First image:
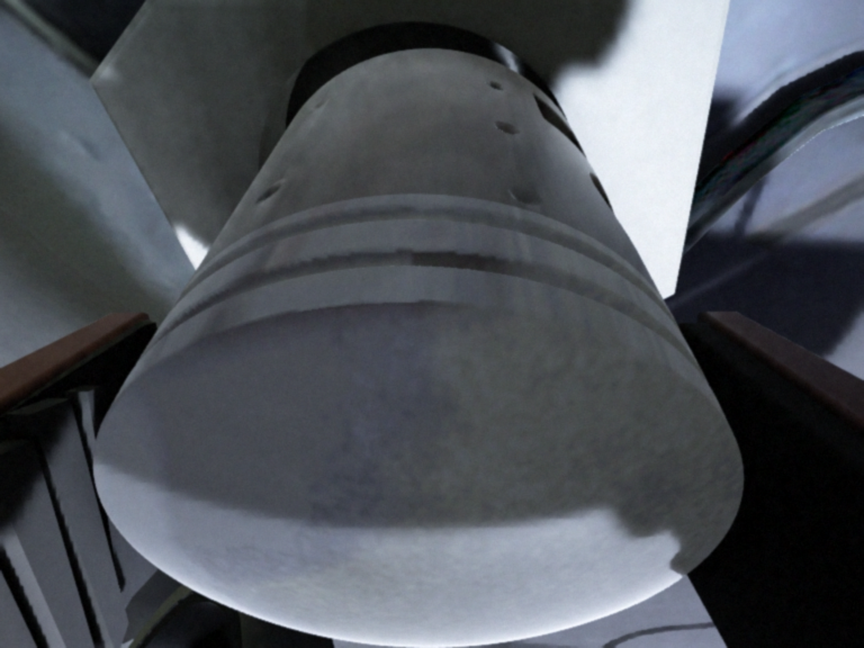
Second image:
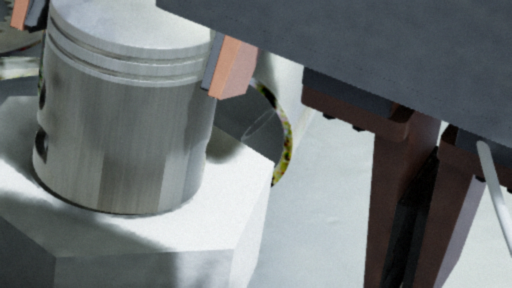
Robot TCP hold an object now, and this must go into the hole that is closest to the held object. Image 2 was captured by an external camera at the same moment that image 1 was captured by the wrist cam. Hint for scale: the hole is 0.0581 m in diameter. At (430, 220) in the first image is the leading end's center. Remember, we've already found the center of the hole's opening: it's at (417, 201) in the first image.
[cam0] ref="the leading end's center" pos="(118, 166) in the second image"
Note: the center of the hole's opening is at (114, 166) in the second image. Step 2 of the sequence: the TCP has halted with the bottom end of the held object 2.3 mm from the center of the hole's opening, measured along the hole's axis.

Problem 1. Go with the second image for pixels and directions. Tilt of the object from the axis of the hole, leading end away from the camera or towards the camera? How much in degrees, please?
0°
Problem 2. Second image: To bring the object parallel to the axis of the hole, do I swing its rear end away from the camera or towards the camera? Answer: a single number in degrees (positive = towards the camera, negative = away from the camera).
0
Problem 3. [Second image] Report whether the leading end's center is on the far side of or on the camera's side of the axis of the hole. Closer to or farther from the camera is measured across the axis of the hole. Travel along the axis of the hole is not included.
Camera's side
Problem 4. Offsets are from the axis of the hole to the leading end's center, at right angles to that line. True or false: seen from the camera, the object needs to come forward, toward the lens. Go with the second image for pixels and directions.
False
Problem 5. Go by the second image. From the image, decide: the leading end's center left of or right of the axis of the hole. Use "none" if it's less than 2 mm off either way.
none
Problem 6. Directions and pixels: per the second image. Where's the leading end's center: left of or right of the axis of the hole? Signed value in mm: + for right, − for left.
1.1
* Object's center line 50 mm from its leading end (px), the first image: (421, 448)
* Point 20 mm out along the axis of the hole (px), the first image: (410, 263)
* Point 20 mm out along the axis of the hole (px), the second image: (120, 115)
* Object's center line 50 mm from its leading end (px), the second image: (137, 33)
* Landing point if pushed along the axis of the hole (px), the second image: (117, 171)
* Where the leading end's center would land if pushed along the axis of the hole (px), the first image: (430, 214)
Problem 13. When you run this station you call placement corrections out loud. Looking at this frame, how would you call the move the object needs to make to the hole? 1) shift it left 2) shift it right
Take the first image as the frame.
1
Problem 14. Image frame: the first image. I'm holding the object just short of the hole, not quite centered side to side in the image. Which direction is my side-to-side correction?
Leftward.
